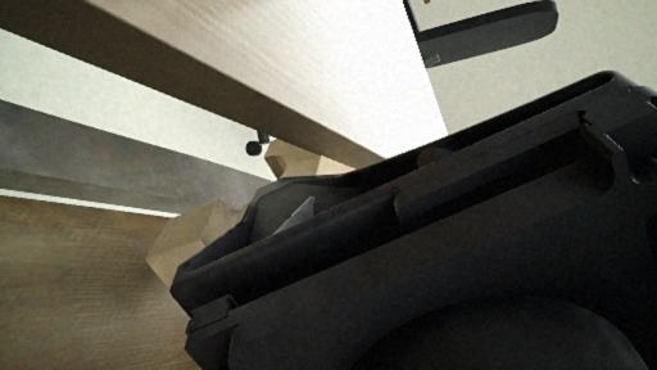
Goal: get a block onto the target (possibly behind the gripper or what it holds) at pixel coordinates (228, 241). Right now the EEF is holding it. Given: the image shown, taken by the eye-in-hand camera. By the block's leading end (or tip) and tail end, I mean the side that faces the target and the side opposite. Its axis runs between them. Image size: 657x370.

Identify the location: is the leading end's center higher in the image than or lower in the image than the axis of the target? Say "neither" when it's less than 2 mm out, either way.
higher
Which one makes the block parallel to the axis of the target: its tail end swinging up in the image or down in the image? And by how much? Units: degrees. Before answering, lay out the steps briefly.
Leading end at [272, 209]
10 mm back along its center line: [294, 201]
If it were straight, that would be at [294, 201]
The difference has a component of 0.2 px down in the image
At about 2.63 px/mm, that's 0.2 / 2.63 = 0.1 mm
Its tail end leans asin(0.1 / 10) = 1° that way, so its leading end points up in the image
Answer: 1 deg up
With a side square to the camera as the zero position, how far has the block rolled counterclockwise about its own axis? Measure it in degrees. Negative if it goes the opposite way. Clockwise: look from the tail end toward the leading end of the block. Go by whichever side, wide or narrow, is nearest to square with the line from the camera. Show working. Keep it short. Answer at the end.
Across its leading end, its midline runs from [253, 180] to [290, 237]
Square to the camera, that would run from [259, 174] to [285, 245]
So it's rolled about 29° counterclockwise
Answer: 29
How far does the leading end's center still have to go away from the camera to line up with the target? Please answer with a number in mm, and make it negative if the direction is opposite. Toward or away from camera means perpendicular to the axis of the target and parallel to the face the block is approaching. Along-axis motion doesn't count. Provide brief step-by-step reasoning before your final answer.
Leading end at [272, 209], target at [228, 241]
Gap along the axis ≈ 33.3 mm
Pushed straight on, it lands at [203, 235]
Its miss has a component of 22.1 px closer to the camera
Scale that way ≈ 1.3 px/mm
Offset = 22.1 / 1.3 = 17.0 mm
Answer: 17.0
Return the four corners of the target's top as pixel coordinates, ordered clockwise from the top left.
[220, 196], [253, 242], [237, 288], [199, 239]
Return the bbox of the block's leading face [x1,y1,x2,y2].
[231, 141, 302, 292]
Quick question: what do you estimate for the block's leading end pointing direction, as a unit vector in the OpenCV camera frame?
[-0.88, 0.32, 0.34]
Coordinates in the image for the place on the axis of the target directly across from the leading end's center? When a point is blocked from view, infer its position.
[294, 217]
